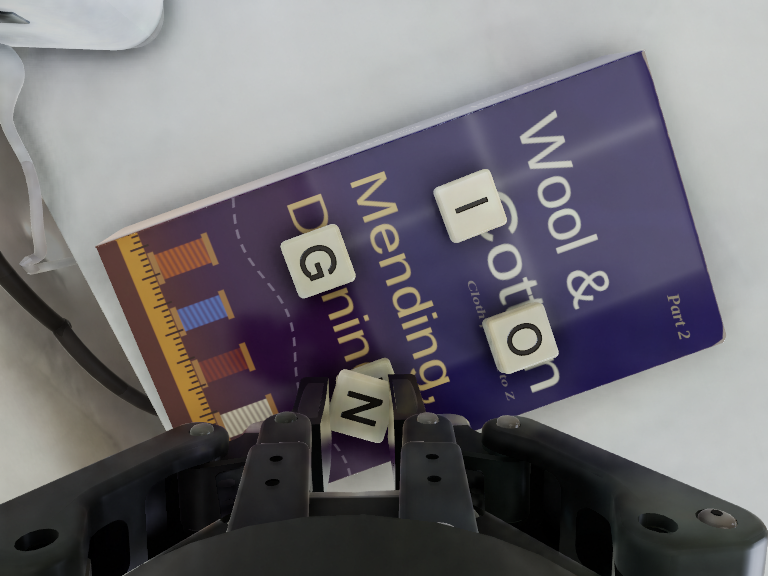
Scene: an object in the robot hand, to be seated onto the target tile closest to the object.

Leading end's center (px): (361, 404)
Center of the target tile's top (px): (371, 395)
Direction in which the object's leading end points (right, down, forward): [-0.04, -0.14, 0.99]
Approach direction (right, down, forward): [-0.04, -0.13, 0.99]
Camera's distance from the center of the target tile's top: 19.7 cm
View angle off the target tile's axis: 18°
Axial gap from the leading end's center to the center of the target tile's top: 10 mm
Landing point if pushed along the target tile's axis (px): (361, 394)

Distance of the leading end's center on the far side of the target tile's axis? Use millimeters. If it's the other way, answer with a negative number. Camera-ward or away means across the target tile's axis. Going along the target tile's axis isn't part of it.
0

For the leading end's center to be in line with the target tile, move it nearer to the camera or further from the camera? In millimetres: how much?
0 mm

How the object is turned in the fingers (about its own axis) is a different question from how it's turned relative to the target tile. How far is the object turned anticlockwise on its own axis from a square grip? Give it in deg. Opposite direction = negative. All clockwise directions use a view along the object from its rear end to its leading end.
-18
